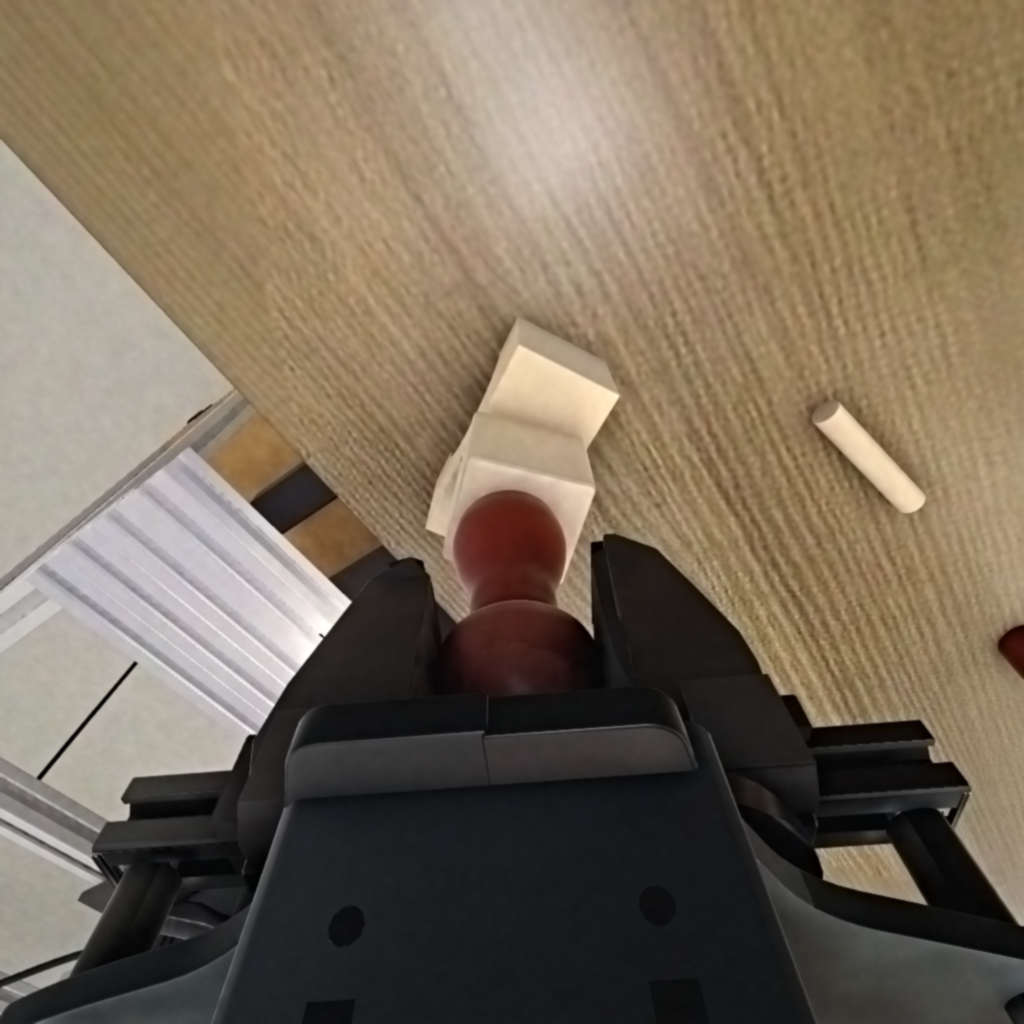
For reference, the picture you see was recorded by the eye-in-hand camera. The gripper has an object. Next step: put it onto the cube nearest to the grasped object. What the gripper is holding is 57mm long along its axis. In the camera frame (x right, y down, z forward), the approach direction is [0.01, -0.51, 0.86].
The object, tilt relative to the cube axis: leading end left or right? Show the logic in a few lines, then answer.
Leading end at (508, 535)
50 mm back along its center line: (519, 694)
If it were straight, that would be at (504, 705)
The difference has a component of 15.1 px right
At about 6.34 px/mm, that's 15.1 / 6.34 = 2.4 mm
Its rear end leans asin(2.4 / 50) = 3° that way, so its leading end points left
So: left
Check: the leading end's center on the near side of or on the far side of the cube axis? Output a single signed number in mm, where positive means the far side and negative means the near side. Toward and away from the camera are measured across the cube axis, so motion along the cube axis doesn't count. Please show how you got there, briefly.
Leading end at (508, 535), cube at (517, 526)
Gap along the axis ≈ 2.3 mm
Pushed straight on, it lands at (508, 529)
Its miss has a component of 3.6 px to the far side
Scale that way ≈ 3.65 px/mm
Offset = 3.6 / 3.65 = 1.0 mm
So: +1.0
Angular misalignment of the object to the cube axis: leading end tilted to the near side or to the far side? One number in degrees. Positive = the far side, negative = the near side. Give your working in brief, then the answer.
Leading end at (508, 535)
50 mm back along its center line: (519, 694)
If it were straight, that would be at (504, 705)
The difference has a component of 11.2 px to the near side
At about 4.46 px/mm, that's 11.2 / 4.46 = 2.5 mm
Its rear end leans asin(2.5 / 50) = 3° that way, so its leading end points to the far side
So: +3
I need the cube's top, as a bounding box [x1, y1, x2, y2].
[440, 455, 600, 587]
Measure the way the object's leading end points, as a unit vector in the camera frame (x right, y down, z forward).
[-0.04, -0.46, 0.88]
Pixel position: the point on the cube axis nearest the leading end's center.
(517, 531)
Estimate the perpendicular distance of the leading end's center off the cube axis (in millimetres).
2.4 mm
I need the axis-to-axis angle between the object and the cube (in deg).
4°
